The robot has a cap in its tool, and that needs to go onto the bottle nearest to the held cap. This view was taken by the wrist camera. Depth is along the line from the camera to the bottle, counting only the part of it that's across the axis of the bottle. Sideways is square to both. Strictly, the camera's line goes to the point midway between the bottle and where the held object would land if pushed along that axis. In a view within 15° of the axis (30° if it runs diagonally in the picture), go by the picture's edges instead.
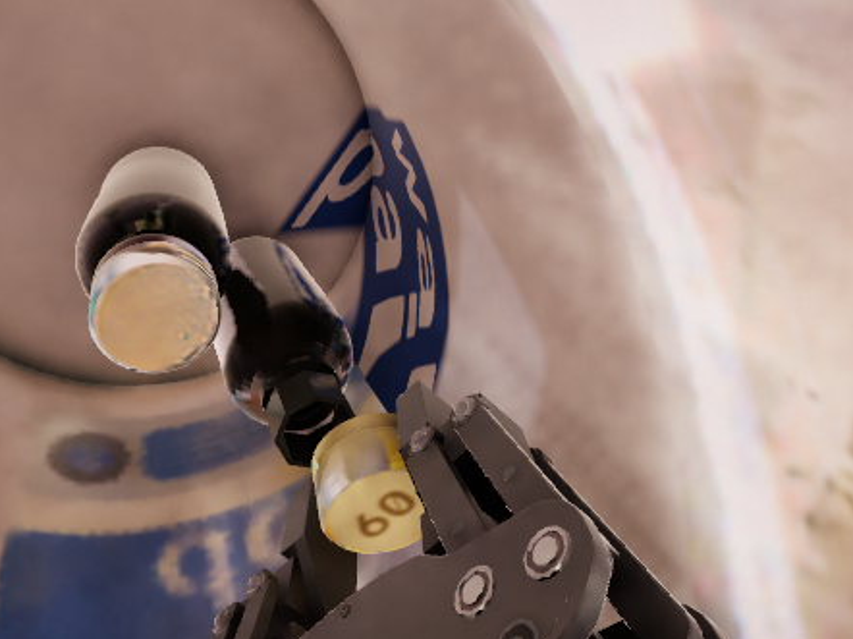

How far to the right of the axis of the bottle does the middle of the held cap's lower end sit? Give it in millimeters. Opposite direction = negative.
9
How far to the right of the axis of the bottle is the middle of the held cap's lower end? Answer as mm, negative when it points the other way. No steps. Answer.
9
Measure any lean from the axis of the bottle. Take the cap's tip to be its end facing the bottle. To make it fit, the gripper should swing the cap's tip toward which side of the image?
Left
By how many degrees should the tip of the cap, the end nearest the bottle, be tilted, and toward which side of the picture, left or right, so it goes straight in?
12° to the left
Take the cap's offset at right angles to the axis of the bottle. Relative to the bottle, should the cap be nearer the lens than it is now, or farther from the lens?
Farther
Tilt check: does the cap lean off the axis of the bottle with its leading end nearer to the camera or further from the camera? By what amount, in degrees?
2 deg nearer
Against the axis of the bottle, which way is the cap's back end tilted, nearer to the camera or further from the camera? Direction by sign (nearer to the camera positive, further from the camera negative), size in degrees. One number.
-2
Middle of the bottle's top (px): (317, 433)
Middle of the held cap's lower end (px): (372, 457)
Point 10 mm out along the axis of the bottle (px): (328, 456)
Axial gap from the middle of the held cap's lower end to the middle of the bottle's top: 21 mm
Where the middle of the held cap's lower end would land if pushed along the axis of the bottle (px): (345, 407)
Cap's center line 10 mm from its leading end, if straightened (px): (387, 485)
